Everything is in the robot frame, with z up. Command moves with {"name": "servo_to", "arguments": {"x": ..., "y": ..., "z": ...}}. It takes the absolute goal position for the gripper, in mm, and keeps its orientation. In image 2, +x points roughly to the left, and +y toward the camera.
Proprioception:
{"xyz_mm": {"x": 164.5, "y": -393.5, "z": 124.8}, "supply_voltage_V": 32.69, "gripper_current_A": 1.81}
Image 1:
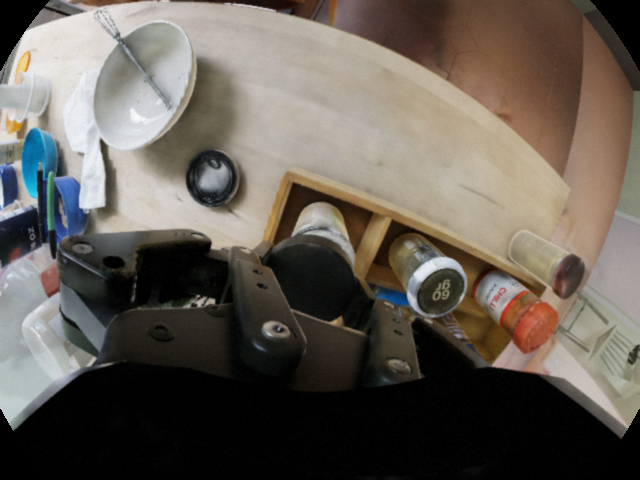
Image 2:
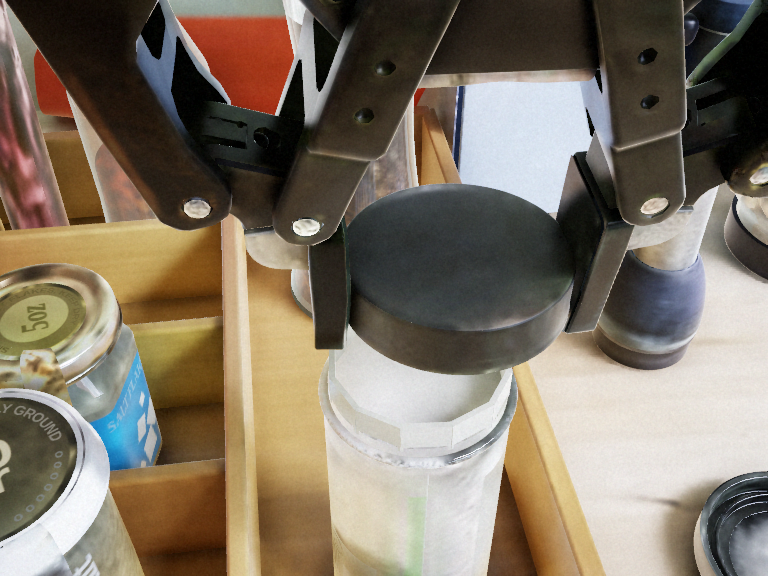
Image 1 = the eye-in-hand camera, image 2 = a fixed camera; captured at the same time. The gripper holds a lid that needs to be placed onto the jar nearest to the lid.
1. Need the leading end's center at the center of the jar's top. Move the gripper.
{"name": "servo_to", "arguments": {"x": 171.3, "y": -395.2, "z": 102.6}}
